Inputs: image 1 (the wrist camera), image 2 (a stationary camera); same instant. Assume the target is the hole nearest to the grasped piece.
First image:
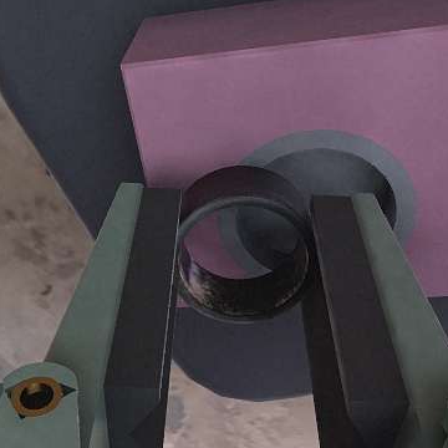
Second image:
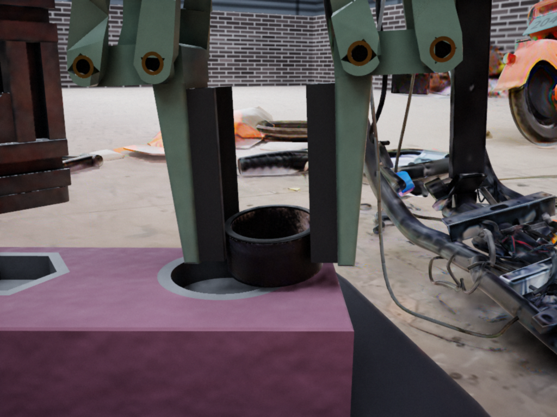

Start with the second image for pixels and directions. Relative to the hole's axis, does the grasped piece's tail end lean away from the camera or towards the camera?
towards

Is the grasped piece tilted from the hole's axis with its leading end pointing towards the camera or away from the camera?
away

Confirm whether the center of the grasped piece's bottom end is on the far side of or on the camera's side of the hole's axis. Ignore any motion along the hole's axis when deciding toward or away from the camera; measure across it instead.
camera's side

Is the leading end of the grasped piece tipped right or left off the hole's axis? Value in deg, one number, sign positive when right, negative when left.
5

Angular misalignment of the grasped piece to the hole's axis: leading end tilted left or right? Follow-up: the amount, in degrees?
5° right

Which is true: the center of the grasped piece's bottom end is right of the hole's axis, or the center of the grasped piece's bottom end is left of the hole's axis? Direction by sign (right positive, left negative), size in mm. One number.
16

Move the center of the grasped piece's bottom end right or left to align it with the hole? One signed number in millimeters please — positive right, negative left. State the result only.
-16

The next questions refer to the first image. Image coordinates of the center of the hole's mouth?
(314, 218)

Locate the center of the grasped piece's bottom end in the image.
(240, 229)

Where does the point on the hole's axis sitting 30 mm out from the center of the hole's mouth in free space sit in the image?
(324, 315)

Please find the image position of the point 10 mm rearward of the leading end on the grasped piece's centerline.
(241, 252)

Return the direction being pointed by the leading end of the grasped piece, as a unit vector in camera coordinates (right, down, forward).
[0.06, -0.50, 0.87]

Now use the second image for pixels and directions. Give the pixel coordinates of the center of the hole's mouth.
(225, 272)

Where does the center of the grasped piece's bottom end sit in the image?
(275, 263)

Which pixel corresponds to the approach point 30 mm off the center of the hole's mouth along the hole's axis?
(223, 178)

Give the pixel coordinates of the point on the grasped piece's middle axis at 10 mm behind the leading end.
(273, 234)

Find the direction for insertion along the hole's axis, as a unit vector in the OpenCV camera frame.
[-0.01, 0.97, 0.25]

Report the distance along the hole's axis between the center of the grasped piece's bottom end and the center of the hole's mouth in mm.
3 mm

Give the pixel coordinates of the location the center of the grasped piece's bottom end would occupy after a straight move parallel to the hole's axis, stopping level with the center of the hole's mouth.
(275, 273)

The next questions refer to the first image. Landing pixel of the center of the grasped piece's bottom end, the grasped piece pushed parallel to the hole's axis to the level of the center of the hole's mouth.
(240, 221)

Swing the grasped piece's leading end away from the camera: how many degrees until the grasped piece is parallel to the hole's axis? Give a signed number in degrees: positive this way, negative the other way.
-7

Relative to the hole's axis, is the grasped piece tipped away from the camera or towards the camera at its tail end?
towards
